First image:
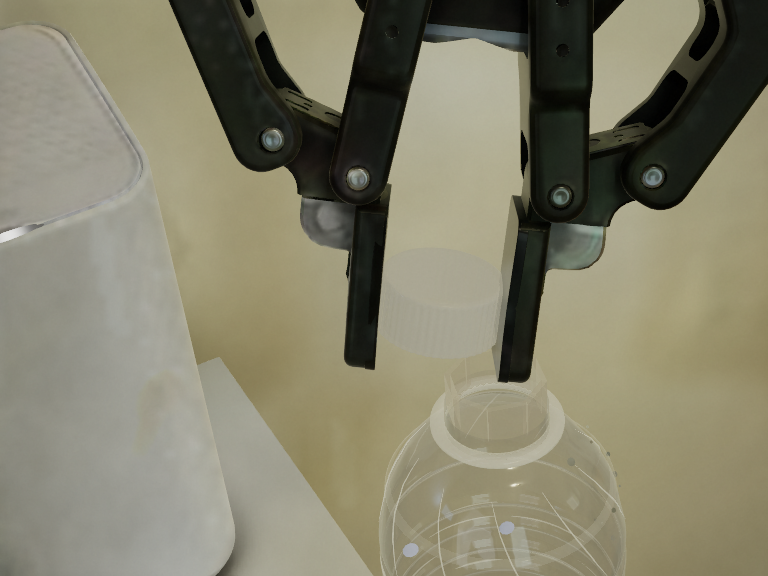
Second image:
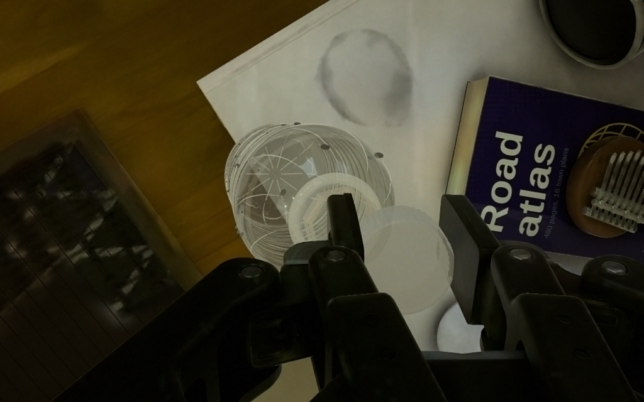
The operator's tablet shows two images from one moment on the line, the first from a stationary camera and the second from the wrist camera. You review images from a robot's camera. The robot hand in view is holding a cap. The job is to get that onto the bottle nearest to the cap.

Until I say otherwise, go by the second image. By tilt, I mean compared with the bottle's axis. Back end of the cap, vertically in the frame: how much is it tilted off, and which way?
7°, down
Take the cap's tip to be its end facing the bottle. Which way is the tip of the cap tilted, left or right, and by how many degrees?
Right, 10 degrees
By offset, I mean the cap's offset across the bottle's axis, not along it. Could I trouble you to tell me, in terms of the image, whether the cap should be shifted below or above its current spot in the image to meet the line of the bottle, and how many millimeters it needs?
Above, 5.8 mm
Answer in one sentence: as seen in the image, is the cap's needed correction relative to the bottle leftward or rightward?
Its needed correction is leftward.
